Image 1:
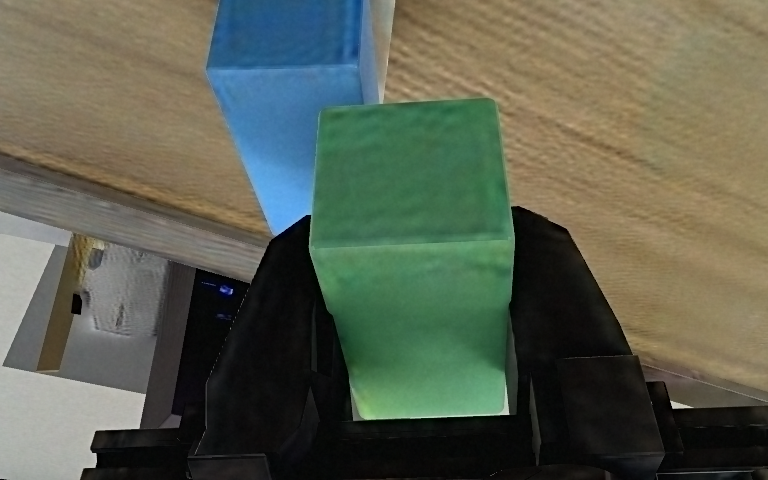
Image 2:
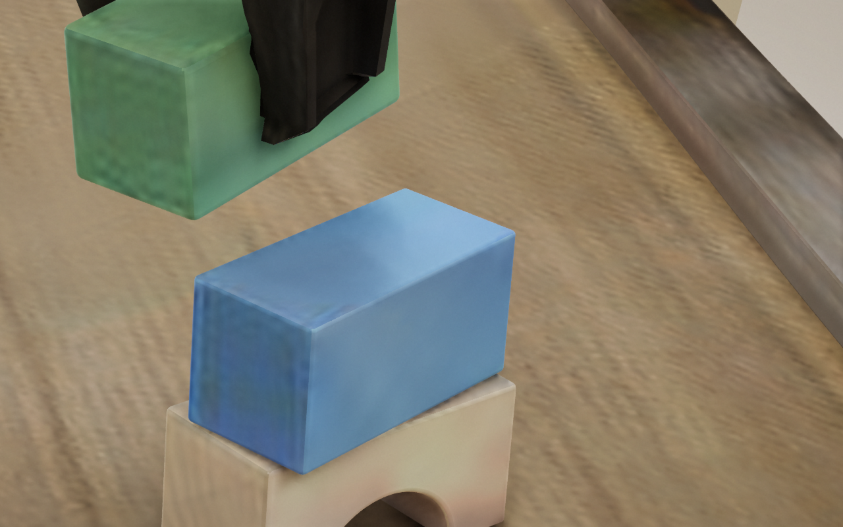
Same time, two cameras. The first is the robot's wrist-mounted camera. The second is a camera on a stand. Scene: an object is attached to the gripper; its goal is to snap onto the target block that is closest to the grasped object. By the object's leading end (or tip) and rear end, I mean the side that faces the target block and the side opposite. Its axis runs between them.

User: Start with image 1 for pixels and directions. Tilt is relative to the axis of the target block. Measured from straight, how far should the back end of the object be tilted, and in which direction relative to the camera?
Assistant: 7°, away from the camera
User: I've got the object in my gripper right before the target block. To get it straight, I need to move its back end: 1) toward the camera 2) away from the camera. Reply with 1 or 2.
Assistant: 2
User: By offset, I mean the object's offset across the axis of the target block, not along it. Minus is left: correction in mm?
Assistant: -22.7 mm
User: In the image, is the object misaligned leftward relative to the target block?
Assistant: No
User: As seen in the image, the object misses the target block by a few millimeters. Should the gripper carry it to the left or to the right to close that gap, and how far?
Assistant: To the left, 22.7 mm
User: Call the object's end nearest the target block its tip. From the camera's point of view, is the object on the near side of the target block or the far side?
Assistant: The near side.
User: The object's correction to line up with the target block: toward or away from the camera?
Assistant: Away
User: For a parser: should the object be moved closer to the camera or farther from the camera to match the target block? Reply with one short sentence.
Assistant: It should be moved farther from the camera.
